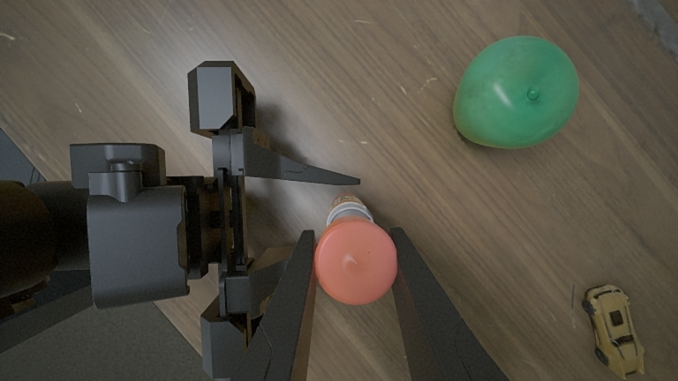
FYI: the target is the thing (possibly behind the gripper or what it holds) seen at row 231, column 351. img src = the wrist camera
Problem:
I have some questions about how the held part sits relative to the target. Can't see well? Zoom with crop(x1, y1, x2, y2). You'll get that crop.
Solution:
crop(310, 180, 430, 300)
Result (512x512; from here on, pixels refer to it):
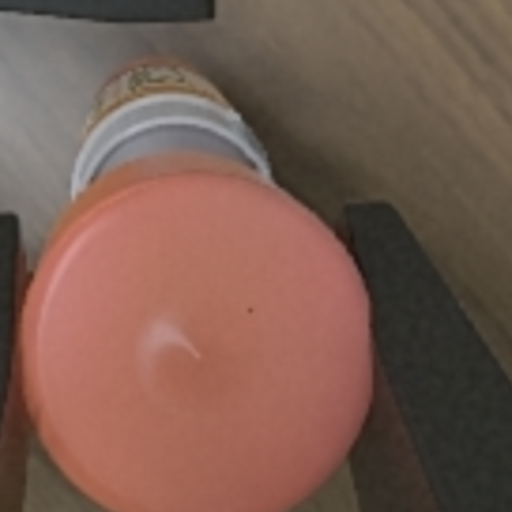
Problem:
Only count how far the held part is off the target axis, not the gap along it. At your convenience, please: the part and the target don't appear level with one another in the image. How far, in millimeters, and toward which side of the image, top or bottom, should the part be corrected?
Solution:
Toward the top, 1.5 mm
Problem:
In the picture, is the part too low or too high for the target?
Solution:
It's too low in the picture.
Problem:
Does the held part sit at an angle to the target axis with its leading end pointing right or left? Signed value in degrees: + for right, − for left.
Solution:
0
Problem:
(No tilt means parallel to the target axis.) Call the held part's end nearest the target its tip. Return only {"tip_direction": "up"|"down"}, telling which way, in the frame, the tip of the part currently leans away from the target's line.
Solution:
{"tip_direction": "down"}
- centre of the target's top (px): (177, 219)
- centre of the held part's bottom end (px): (181, 297)
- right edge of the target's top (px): (282, 219)
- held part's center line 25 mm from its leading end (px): (199, 355)
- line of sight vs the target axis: 11 deg
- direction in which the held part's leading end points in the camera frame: [0.00, 0.03, 1.00]
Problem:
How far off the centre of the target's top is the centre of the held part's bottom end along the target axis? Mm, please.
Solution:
Hard to tell when looking along the axis: about 18 to 34 mm. A side view would settle it.
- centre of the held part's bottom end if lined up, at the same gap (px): (190, 281)
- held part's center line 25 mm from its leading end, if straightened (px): (196, 383)
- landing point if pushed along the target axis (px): (170, 232)
